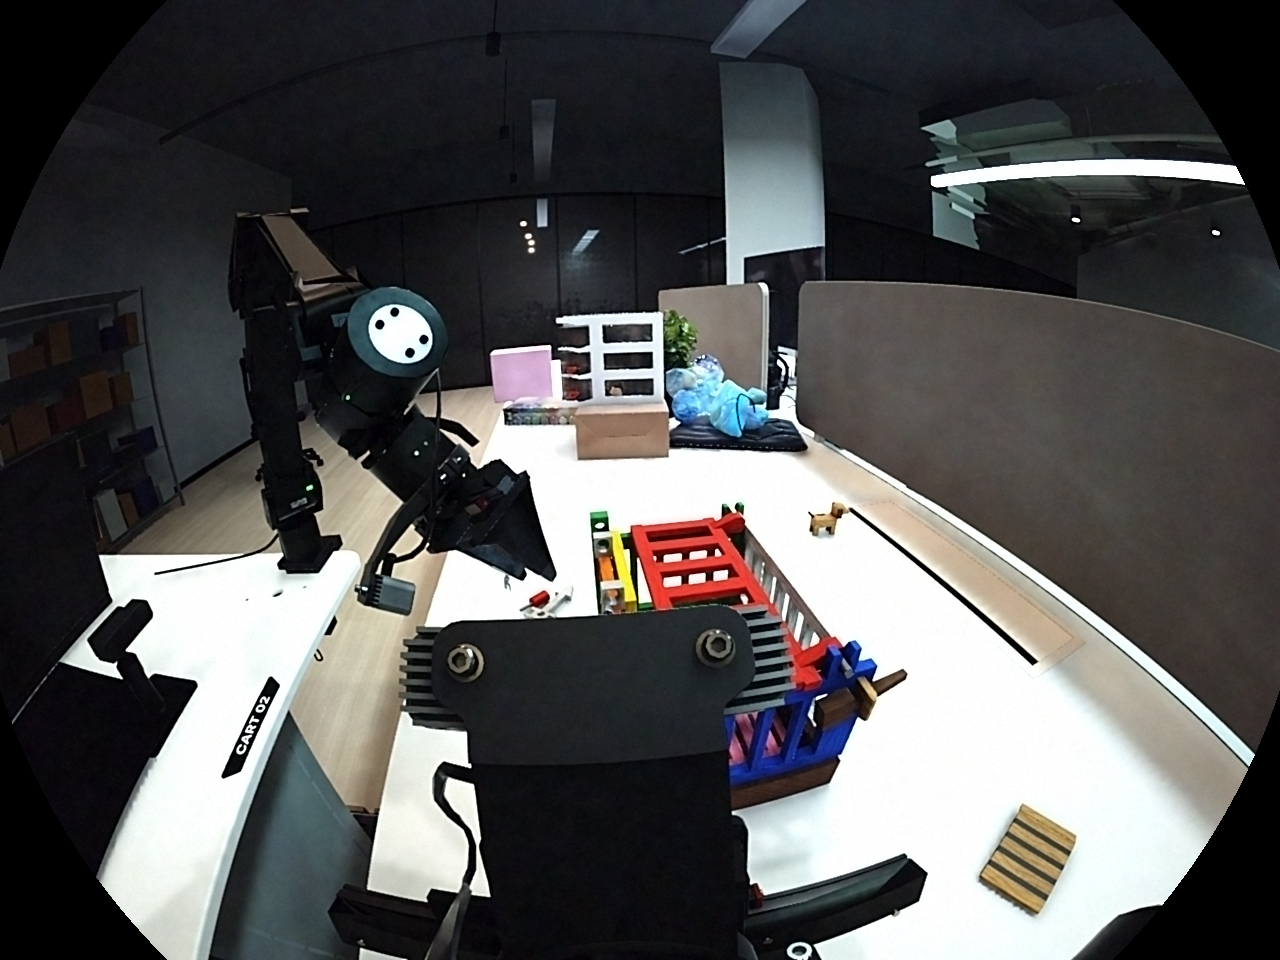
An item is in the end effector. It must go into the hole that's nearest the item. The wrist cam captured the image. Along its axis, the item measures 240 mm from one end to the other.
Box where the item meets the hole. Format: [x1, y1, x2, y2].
[560, 560, 660, 660]
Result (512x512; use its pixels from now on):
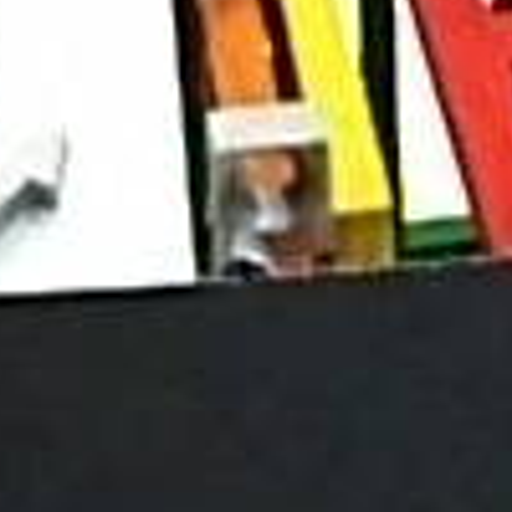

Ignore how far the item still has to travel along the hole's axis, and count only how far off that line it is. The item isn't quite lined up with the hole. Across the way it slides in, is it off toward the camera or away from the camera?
away

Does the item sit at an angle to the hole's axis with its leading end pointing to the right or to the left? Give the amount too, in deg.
Hard to tell from this view: somewhere between 2° left and 29° right. A closer look or another angle would help.

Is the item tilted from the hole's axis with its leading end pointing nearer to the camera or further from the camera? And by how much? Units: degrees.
Hard to tell from this view: probably between 12° nearer and 18° further. I'd look again from closer, or from another side.

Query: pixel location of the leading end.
(244, 243)

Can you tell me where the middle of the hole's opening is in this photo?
(273, 191)

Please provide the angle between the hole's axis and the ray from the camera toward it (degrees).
36°

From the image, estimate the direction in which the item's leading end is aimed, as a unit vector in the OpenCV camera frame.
[-0.08, -0.45, 0.89]

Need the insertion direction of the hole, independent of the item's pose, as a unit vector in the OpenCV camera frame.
[-0.16, -0.36, 0.92]

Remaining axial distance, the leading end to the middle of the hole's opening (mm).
4 mm
